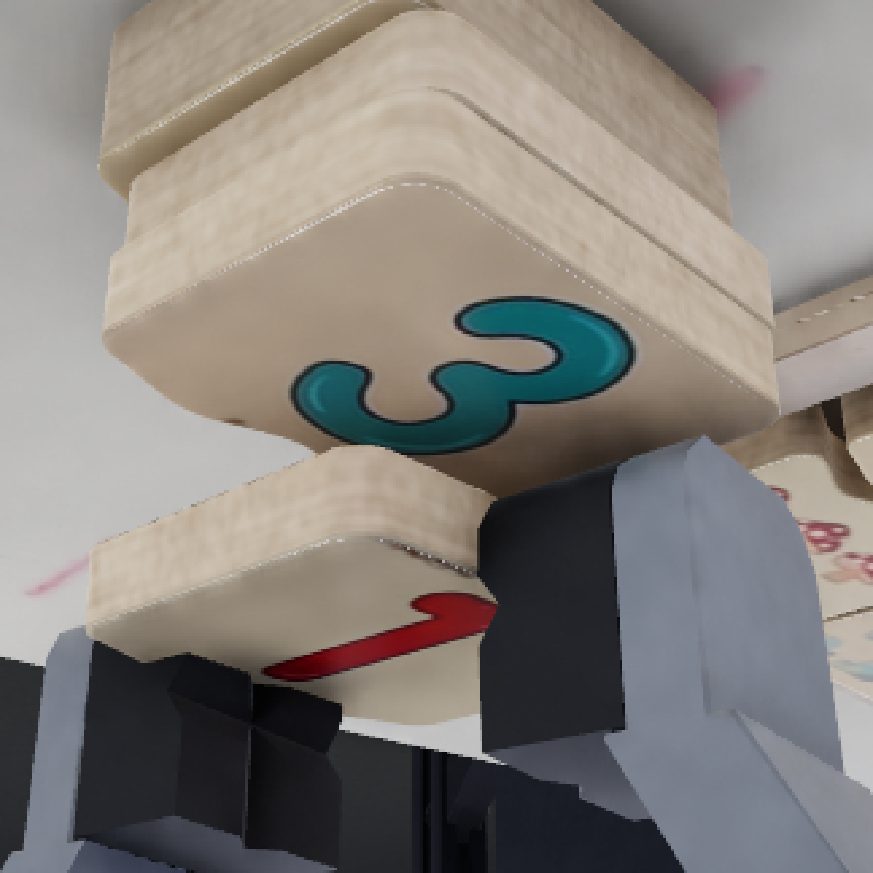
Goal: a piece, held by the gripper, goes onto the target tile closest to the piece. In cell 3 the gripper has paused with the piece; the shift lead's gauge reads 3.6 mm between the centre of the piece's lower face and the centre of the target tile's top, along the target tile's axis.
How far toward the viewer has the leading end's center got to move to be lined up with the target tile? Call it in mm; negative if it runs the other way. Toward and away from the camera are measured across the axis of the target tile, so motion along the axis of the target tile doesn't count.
+20.0
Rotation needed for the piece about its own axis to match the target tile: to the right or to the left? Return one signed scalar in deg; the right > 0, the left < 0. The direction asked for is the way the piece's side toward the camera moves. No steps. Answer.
-1
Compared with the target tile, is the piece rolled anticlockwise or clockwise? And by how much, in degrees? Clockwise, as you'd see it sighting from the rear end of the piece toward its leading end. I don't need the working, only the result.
1° clockwise
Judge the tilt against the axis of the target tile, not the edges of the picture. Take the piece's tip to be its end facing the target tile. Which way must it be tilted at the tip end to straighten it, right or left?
right
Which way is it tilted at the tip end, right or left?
left
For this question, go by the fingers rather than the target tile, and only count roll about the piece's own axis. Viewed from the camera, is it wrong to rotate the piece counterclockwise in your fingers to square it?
Yes
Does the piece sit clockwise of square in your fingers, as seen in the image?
No
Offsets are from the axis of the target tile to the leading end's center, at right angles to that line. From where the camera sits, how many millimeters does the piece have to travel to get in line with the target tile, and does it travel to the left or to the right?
3.7 mm, to the right
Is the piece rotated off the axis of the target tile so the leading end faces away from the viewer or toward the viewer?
toward
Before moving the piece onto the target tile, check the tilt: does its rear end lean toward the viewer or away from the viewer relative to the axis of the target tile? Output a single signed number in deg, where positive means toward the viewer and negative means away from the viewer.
-2
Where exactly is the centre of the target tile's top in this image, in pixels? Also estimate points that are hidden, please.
[440, 388]
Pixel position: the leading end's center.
[382, 569]
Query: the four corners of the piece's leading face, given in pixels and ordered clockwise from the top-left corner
[58, 558], [360, 434], [690, 580], [397, 664]
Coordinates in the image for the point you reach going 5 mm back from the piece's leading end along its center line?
[384, 637]
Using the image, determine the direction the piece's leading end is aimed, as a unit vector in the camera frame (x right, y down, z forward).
[-0.02, -0.89, 0.46]
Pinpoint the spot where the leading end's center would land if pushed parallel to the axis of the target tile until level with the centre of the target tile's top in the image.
[383, 523]
